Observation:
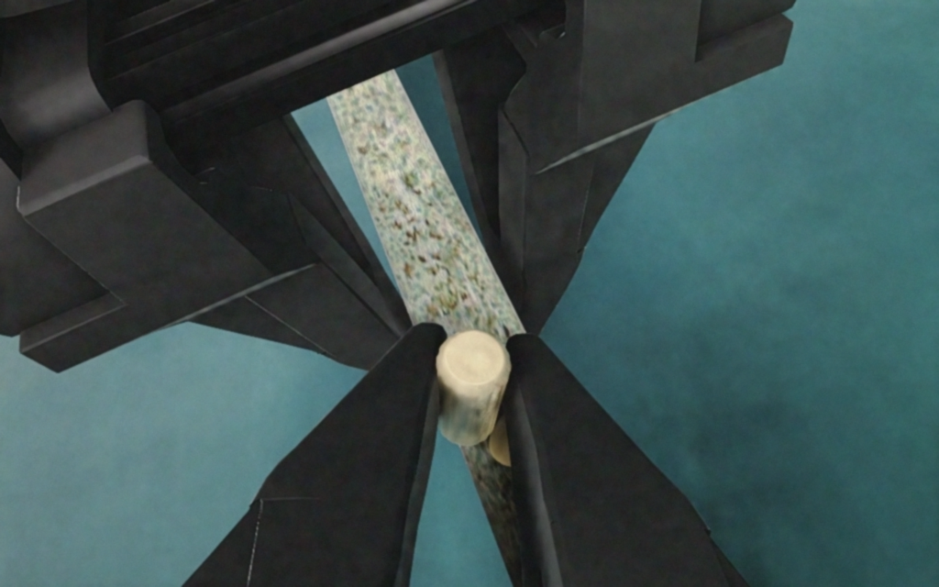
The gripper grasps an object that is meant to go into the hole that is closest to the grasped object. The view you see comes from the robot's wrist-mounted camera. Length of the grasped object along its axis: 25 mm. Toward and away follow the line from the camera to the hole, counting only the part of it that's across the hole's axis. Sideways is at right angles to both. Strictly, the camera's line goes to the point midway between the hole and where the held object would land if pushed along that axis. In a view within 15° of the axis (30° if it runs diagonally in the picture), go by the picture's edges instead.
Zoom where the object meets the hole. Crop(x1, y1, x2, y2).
crop(270, 220, 580, 530)
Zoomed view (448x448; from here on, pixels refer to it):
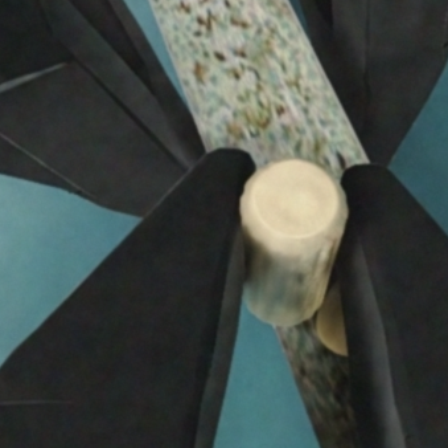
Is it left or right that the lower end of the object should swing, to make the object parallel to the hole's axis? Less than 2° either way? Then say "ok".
Right
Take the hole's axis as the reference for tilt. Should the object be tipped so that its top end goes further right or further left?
left
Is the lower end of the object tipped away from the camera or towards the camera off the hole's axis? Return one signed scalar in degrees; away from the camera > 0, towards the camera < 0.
11
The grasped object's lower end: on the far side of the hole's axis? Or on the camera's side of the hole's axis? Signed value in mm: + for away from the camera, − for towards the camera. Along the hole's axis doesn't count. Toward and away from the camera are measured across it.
3.7
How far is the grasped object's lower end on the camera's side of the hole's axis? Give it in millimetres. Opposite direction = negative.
-3.7
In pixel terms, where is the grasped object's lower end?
(281, 290)
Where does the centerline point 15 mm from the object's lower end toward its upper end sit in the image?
(289, 239)
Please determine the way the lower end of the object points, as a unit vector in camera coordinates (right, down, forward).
[-0.05, 0.44, 0.89]
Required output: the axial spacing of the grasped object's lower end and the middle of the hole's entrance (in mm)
3.8
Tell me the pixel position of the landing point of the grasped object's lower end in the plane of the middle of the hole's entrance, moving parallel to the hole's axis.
(289, 305)
